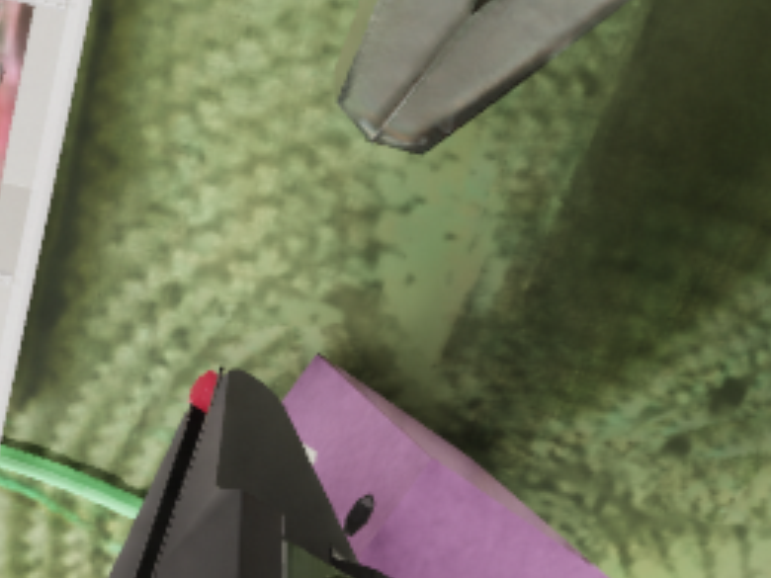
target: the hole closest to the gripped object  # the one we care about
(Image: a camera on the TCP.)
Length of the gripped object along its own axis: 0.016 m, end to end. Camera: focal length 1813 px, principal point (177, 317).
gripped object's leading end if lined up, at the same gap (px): (288, 468)
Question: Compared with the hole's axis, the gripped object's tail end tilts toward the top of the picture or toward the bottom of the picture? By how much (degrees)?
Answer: up, 1°
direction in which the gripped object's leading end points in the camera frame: [0.78, 0.55, 0.29]
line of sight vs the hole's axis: 65°
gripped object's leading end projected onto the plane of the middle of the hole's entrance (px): (381, 510)
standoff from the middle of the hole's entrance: 10.2 mm
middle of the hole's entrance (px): (359, 514)
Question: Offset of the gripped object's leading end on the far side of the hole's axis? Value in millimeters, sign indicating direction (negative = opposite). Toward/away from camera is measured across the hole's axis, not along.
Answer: -4.2
